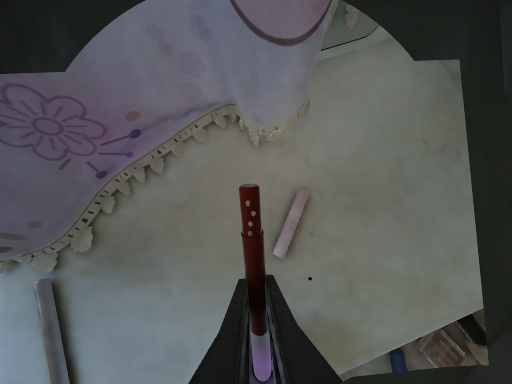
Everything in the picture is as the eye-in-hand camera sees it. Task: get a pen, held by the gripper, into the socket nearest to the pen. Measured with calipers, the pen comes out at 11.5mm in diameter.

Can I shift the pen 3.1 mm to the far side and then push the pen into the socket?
No. Swing the pen's tail end 4 degrees to the near side, pivoting on its leading end. Then make that move, and guide it straight in.
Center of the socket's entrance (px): (262, 367)
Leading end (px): (262, 370)
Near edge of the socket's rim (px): (263, 382)
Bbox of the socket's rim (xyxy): [251, 353, 272, 382]
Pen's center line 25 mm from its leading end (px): (260, 344)
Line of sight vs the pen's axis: 27 degrees
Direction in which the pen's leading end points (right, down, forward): [0.06, 0.96, 0.28]
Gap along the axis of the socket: 3.4 mm
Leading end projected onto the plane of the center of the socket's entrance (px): (262, 373)
